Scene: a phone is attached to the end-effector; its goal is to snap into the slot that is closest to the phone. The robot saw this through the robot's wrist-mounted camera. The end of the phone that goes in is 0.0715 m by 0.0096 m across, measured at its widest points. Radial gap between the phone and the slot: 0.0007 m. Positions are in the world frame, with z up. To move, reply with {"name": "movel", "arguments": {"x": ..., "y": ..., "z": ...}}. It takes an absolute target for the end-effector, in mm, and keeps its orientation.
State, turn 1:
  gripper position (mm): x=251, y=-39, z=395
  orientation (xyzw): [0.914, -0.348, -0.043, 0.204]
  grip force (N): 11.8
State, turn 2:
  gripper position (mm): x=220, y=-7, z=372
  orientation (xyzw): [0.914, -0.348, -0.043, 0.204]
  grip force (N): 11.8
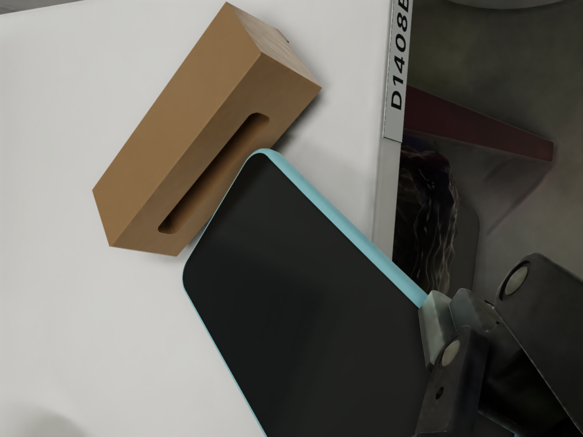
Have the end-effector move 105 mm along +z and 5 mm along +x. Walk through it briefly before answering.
Now at x=220, y=-7, z=372
Move by x=5, y=0, z=105
x: 220 + 5 = 225
y: -7 + 0 = -7
z: 372 + 105 = 477
=> {"name": "movel", "arguments": {"x": 225, "y": -7, "z": 477}}
